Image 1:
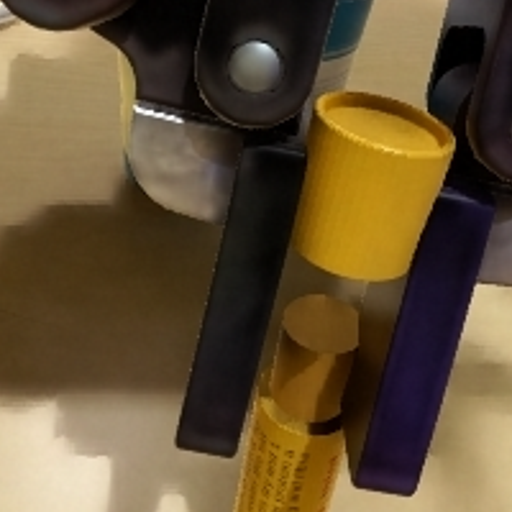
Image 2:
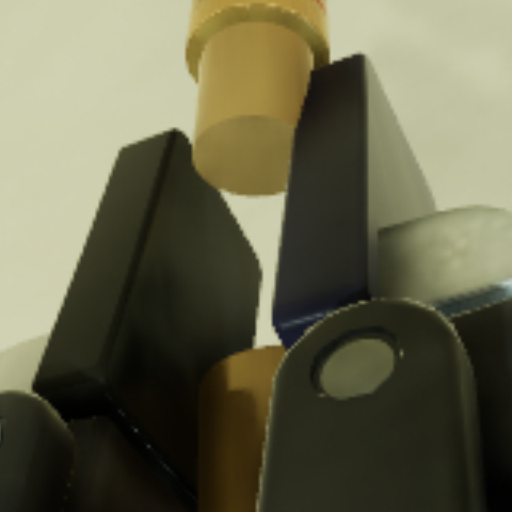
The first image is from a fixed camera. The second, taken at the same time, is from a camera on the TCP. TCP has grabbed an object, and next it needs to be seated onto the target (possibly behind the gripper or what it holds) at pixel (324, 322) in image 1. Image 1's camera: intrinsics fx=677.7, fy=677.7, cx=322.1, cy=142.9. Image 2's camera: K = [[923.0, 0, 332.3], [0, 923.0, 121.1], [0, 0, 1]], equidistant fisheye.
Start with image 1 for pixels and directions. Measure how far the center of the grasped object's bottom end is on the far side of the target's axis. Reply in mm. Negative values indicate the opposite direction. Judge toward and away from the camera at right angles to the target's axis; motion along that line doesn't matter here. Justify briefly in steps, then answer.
Image 1: leading end at (348, 241), target at (324, 322)
Image 2: leading end at (286, 388), target at (254, 158)
Let g be the gap along the axis, d the offset away from image 1's camera, and s the offset to the right in image 1
s ≈ 0.5 mm
In image 1 it looks 9.3 mm out along the axis: 0.76 g + 0.65 d = 9.3
In image 2 it looks 20.0 mm out along the axis: 0.76 g - 0.62 d - 0.21 s = 20.0
Solving: g = 19.5 mm, d = -8.5 mm
So: -8.5
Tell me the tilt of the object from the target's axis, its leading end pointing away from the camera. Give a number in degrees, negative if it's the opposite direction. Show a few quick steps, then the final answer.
If it were straight, the object would be seen about 56° from end-on
It's seen about 59° from end-on
Its tail end leans 59 - 56 = 3° away from the camera, so its leading end points towards the camera
So: -3
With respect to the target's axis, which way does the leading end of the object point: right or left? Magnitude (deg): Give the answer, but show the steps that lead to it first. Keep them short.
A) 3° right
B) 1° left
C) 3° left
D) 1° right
Leading end at (348, 241)
10 mm back along its center line: (372, 163)
If it were straight, that would be at (366, 164)
The difference has a component of 5.3 px right
At about 9.38 px/mm, that's 5.3 / 9.38 = 0.6 mm
Its tail end leans asin(0.6 / 10) = 3° that way, so its leading end points left
So: C
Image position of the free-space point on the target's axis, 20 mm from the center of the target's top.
(353, 200)
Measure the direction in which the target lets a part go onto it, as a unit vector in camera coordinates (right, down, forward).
[-0.18, 0.88, 0.44]
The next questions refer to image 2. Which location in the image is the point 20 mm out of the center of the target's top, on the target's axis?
(249, 348)
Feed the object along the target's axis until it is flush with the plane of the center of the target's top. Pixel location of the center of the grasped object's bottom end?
(285, 210)
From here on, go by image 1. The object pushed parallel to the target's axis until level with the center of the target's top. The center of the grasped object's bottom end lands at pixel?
(318, 368)
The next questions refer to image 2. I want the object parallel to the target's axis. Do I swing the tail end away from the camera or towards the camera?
away
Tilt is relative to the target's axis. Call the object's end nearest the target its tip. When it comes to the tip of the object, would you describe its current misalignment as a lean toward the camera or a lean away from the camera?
Away
